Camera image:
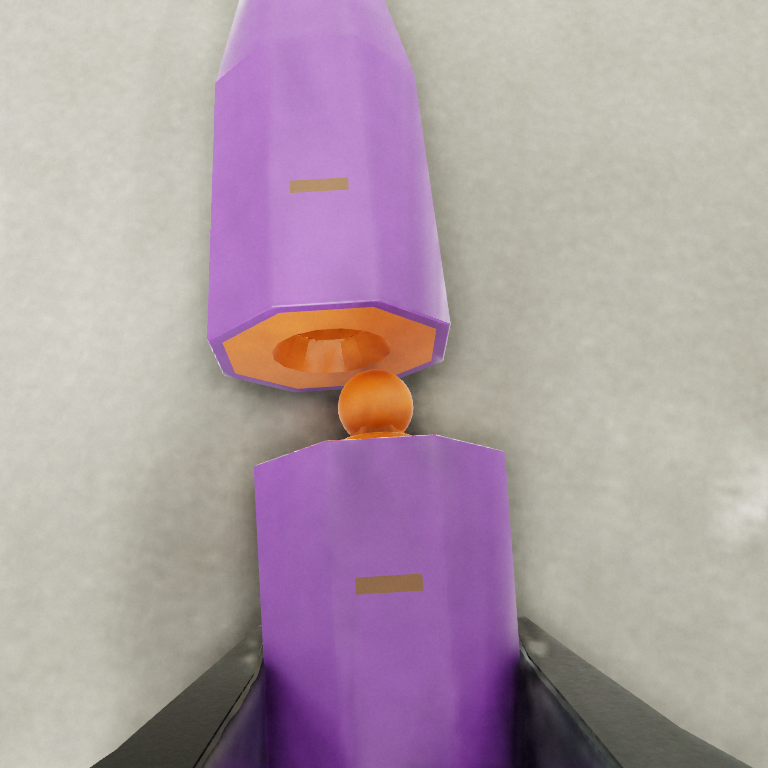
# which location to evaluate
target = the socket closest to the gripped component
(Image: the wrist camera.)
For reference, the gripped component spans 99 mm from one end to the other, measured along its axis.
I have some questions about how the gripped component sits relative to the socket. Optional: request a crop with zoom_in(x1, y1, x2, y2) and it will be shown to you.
zoom_in(160, 280, 540, 660)
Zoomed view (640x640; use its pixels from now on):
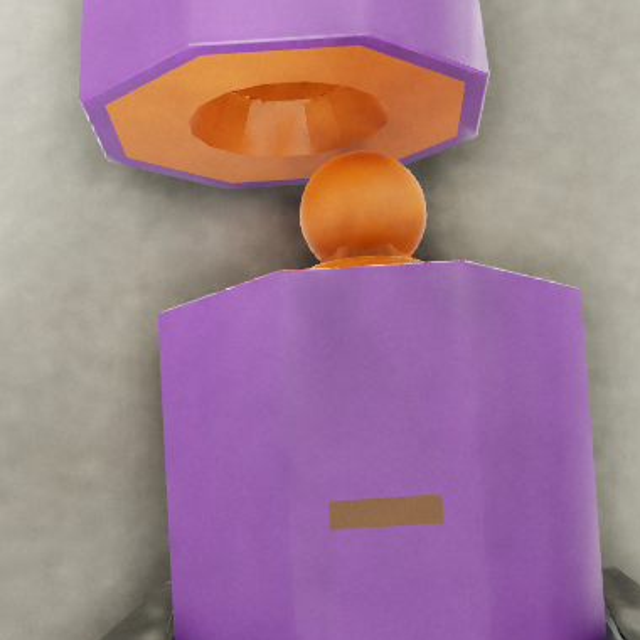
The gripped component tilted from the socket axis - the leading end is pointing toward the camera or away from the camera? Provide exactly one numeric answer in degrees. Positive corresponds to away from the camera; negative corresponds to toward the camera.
1
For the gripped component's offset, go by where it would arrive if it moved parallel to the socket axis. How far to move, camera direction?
2.1 mm toward the camera.
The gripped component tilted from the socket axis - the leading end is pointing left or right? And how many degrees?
Right, 1°
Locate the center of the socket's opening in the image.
[289, 120]
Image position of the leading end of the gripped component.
[359, 154]
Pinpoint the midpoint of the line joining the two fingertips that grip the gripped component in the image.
[385, 629]
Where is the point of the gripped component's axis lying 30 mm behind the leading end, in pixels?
[381, 500]
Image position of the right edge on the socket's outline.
[385, 113]
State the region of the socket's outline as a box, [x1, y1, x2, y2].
[193, 83, 383, 152]
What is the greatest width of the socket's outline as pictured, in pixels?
190 px
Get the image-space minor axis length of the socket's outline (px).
68 px
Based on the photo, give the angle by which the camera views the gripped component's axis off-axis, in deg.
70°
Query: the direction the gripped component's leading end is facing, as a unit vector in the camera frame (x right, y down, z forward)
[-0.06, -0.94, 0.33]
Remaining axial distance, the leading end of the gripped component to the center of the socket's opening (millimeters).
2.9 mm
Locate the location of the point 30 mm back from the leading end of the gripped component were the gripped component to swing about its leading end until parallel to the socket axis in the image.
[384, 500]
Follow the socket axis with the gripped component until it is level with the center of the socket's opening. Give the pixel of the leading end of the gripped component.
[357, 124]
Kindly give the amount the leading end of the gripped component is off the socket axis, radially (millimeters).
6.3 mm
